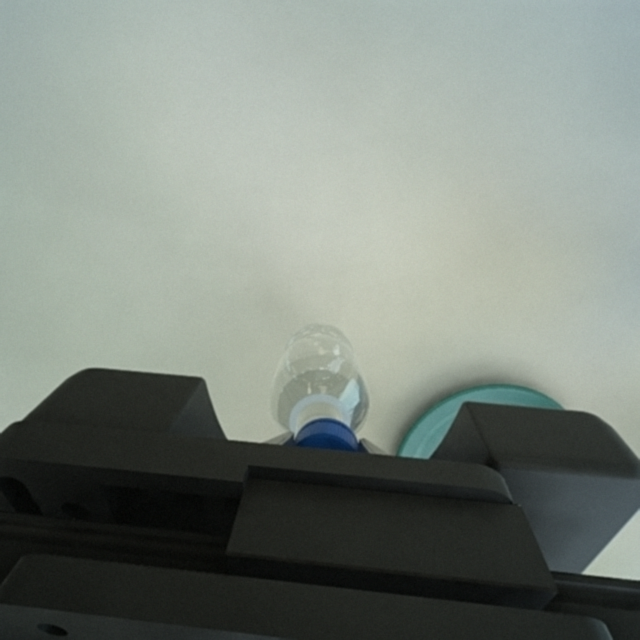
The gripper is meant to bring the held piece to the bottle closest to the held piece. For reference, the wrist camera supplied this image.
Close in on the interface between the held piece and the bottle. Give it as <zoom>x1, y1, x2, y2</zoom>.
<zoom>270, 370, 380, 480</zoom>
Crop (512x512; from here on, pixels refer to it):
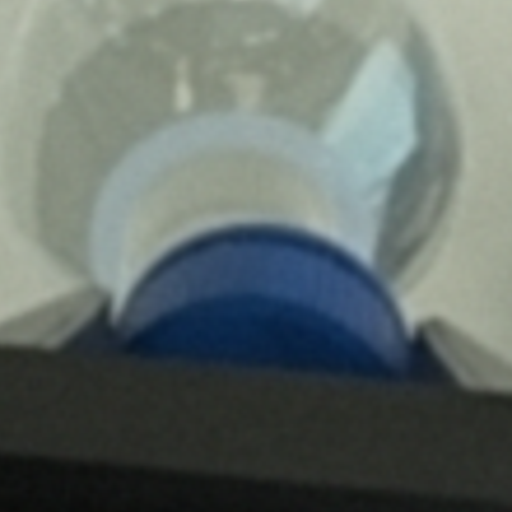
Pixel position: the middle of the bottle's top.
(232, 304)
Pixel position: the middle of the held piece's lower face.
(262, 364)
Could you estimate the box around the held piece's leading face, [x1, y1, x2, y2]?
[111, 221, 416, 503]
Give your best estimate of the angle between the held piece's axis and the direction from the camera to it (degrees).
30 degrees
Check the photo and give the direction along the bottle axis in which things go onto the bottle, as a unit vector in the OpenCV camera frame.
[-0.01, -0.20, 0.98]
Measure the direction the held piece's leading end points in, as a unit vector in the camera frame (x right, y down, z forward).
[0.09, -0.17, 0.98]
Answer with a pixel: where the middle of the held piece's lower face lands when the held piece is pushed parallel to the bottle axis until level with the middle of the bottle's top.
(260, 309)
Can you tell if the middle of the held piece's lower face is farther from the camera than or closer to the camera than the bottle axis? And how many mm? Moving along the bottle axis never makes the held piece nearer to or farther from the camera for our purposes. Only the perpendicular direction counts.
farther, 0.7 mm
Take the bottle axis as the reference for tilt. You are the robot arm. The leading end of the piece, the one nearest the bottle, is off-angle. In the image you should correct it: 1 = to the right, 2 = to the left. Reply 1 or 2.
2
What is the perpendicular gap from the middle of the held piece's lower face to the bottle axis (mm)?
2.9 mm
